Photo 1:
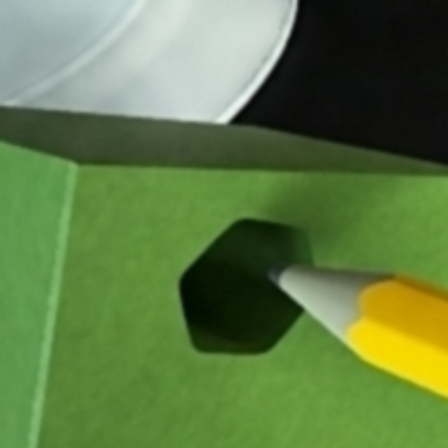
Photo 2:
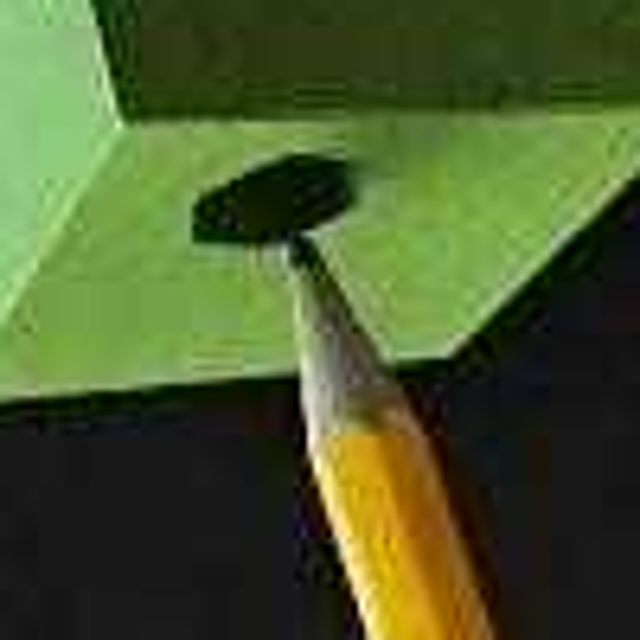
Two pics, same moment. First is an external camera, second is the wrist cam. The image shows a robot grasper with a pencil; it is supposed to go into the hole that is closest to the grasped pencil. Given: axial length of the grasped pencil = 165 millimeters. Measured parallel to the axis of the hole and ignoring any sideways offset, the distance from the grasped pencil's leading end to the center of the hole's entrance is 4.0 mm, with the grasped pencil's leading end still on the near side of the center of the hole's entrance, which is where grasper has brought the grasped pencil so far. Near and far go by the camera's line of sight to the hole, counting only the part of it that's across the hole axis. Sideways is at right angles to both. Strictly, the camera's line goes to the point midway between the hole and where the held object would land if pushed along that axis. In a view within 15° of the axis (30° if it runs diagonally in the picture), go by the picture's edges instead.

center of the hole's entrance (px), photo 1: [253, 287]
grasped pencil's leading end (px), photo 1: [274, 270]
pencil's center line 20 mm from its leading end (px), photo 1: [437, 336]
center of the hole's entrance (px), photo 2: [279, 203]
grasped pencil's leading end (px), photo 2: [298, 237]
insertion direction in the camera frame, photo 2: [-0.30, -0.85, 0.43]
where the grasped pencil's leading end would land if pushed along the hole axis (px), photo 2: [282, 185]
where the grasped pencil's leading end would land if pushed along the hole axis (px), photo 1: [247, 261]
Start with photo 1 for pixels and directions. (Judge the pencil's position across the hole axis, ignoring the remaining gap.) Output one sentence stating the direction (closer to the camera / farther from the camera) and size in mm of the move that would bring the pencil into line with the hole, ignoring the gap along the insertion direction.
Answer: Move it 1.7 mm farther from the camera.
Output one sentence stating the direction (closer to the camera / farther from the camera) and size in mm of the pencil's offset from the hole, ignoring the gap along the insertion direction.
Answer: The pencil is 1.7 mm closer to the camera.
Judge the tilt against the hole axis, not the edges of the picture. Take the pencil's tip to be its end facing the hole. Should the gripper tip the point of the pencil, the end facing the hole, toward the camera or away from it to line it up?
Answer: Away from it
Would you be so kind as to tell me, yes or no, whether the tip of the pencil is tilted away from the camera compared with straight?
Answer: No
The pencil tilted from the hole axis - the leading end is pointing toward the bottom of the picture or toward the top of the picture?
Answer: up
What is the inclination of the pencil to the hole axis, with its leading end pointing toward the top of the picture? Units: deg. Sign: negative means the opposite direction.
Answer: 3
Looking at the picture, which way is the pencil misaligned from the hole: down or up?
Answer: Up
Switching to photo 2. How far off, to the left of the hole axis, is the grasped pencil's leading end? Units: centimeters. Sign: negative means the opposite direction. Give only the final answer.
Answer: -0.05
